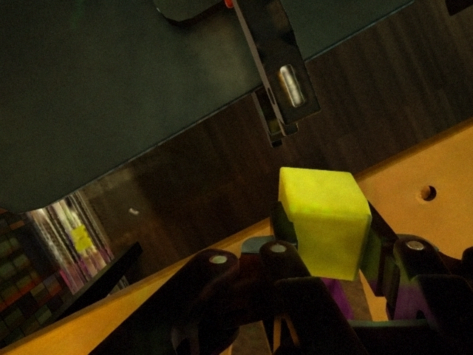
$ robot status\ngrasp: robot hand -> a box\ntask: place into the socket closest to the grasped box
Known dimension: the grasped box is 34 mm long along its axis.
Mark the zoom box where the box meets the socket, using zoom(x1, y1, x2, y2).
zoom(203, 80, 473, 350)
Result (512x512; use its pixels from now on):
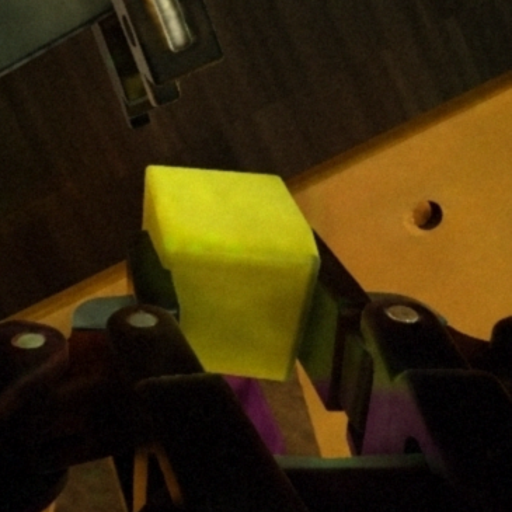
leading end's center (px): (209, 328)
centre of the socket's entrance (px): (202, 417)
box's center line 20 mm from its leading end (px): (218, 261)
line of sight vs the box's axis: 45°
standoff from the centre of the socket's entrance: 25.3 mm
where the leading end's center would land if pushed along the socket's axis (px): (202, 411)

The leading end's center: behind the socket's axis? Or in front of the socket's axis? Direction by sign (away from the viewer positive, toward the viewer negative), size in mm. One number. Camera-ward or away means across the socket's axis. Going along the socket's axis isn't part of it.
+1.8

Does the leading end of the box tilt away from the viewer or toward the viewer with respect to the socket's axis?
away

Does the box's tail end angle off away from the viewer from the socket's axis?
no
